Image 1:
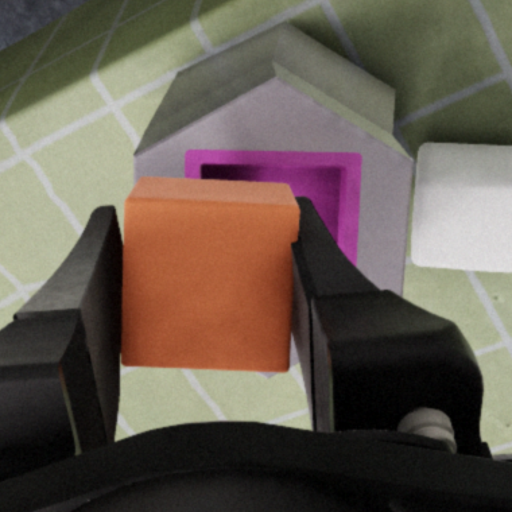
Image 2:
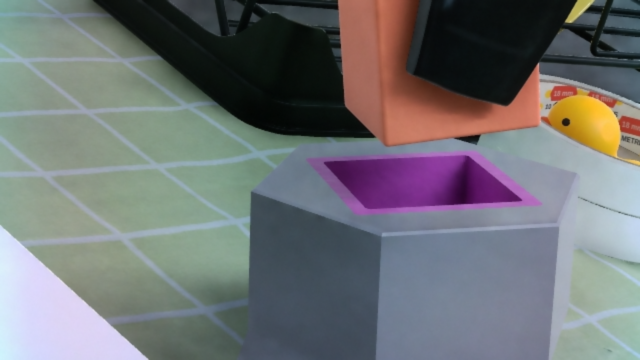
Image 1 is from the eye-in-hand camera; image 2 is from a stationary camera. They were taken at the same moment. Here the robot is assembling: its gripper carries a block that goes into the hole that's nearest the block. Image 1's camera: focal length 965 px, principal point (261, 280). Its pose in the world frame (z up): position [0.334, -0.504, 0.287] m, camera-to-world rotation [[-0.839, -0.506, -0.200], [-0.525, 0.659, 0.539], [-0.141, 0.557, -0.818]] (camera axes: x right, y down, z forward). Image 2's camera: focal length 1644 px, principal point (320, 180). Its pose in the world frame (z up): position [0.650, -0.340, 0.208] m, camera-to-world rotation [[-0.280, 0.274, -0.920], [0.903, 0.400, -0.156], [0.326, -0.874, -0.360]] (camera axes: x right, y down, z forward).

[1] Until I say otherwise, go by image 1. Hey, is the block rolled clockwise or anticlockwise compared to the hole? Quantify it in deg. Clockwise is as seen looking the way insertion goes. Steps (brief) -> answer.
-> Across its leading end, its midline runs from (137, 249) to (285, 256)
Matched to the hole, that would run from (137, 251) to (285, 253)
So it's rolled about 2° clockwise
Final answer: 2 degrees clockwise
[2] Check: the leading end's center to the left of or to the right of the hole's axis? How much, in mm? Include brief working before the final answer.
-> Leading end at (211, 252), hole at (271, 236)
Gap along the axis ≈ 19.4 mm
Pushed straight in, it lands at (213, 229)
Its miss has a component of 58.0 px to the left
Scale that way ≈ 3.89 px/mm
Offset = 58.0 / 3.89 = 14.9 mm
Final answer: 14.9 mm left
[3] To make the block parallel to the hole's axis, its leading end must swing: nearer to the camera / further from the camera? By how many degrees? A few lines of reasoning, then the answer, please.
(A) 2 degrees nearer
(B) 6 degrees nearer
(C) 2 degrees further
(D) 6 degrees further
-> Leading end at (211, 252)
30 mm back along its center line: (210, 281)
If it were straight, that would be at (208, 296)
The difference has a component of 14.1 px nearer to the camera
At about 4.53 px/mm, that's 14.1 / 4.53 = 3.1 mm
Its rear end leans asin(3.1 / 30) = 6° that way, so its leading end points further from the camera
Final answer: B
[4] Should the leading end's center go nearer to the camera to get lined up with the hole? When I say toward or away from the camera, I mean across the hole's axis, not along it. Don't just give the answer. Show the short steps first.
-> Image 1: leading end at (211, 252), hole at (271, 236)
Image 2: leading end at (439, 117), hole at (420, 180)
Let g be the gap along the axis, d the offset away from image 1's camera, and s the offset to the right in image 1
s ≈ -14.9 mm
In image 1 it looks 2.1 mm out along the axis: 0.29 g + 0.95 d + 0.1 s = 2.1
In image 2 it looks 14.3 mm out along the axis: 0.96 g + 0.11 d + 0.27 s = 14.3
Solving: g = 19.3 mm, d = -2.1 mm
Final answer: no
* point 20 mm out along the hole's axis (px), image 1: (274, 260)
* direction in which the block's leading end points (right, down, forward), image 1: [-0.04, -0.23, 0.97]
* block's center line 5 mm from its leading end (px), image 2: (438, 95)
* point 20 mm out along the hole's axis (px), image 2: (424, 98)
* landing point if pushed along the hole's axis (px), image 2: (434, 200)
